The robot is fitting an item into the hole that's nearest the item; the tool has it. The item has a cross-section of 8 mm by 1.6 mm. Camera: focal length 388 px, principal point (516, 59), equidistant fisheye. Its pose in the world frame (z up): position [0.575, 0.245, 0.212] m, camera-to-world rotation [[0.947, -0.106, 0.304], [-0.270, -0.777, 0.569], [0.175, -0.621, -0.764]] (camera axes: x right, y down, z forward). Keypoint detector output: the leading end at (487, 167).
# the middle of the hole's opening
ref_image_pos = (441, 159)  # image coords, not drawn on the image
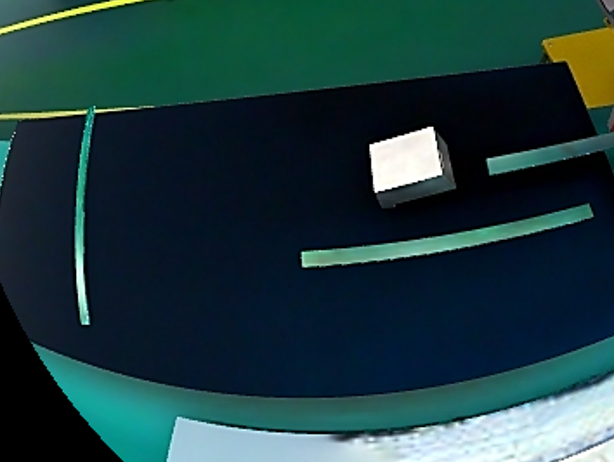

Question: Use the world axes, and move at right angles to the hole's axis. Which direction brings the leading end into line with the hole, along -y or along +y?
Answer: +y

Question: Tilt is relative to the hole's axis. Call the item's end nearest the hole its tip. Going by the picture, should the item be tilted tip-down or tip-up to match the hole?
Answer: tip-down

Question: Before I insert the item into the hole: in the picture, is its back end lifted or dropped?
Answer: Dropped

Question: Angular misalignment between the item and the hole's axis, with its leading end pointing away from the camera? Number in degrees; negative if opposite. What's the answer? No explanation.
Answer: -20

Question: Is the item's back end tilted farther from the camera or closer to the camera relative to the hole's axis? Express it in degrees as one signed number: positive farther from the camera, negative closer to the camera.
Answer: 20

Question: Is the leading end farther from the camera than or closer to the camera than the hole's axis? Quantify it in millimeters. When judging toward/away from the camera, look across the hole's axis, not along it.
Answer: Hard to tell from this view: probably between 2.0 mm closer and 13.0 mm farther. I'd look again from closer, or from another side.

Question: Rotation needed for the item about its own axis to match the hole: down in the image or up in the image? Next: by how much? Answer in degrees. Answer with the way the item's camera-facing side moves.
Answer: Hard to tell from this view: somewhere between 40° up and 7° down. I'd look again from closer, or from another side.

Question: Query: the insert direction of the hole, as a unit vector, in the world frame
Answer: [-0.95, 0.00, -0.32]

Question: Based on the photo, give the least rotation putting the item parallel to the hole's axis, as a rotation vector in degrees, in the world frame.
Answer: [0, -21, -1]

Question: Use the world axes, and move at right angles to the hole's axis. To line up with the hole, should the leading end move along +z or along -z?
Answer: +z

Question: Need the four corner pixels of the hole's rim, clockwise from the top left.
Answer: (439, 149), (440, 151), (444, 169), (442, 167)

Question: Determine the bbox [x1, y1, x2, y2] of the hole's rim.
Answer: [439, 149, 444, 169]

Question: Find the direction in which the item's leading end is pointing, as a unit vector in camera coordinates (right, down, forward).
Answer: [-0.93, 0.10, -0.35]

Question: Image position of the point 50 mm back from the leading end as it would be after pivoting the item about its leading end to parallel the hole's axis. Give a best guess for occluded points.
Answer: (589, 134)

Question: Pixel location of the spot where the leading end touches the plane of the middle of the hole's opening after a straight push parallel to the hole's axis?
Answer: (449, 178)
